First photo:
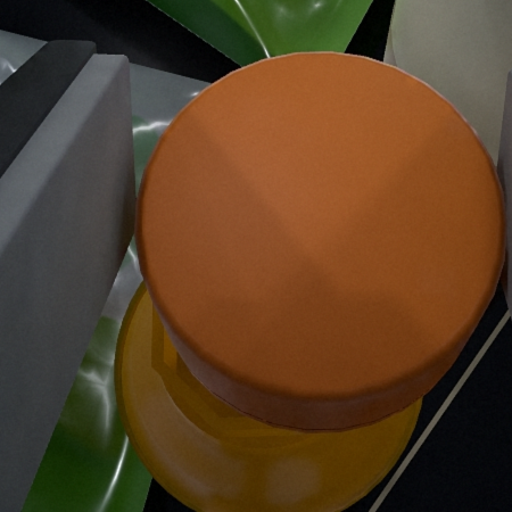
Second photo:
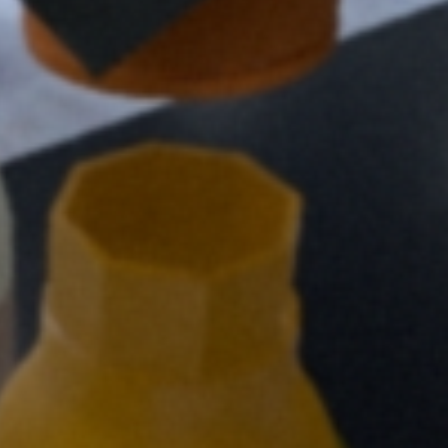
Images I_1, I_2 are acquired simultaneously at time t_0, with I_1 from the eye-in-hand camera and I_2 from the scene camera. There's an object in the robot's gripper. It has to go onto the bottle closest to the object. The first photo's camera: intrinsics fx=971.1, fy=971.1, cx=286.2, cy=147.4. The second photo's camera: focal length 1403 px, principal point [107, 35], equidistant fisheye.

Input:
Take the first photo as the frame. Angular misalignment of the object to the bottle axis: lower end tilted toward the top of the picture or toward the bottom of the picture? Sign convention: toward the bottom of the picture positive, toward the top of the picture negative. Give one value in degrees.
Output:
3.8

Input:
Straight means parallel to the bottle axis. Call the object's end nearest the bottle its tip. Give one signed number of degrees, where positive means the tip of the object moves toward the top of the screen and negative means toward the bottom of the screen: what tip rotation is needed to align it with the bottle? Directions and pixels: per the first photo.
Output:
3.8

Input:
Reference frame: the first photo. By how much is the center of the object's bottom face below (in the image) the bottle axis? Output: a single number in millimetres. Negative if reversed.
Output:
-2.0

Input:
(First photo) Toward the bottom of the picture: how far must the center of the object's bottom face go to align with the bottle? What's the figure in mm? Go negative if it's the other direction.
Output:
2.0

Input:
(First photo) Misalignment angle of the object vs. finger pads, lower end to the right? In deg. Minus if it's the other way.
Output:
-0.4
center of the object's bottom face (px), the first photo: [317, 269]
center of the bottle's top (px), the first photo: [258, 318]
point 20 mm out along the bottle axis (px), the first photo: [250, 282]
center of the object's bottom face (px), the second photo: [181, 31]
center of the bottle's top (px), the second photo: [178, 206]
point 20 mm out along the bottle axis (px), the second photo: [189, 34]
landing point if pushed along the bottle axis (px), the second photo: [172, 172]
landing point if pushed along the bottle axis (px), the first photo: [315, 301]
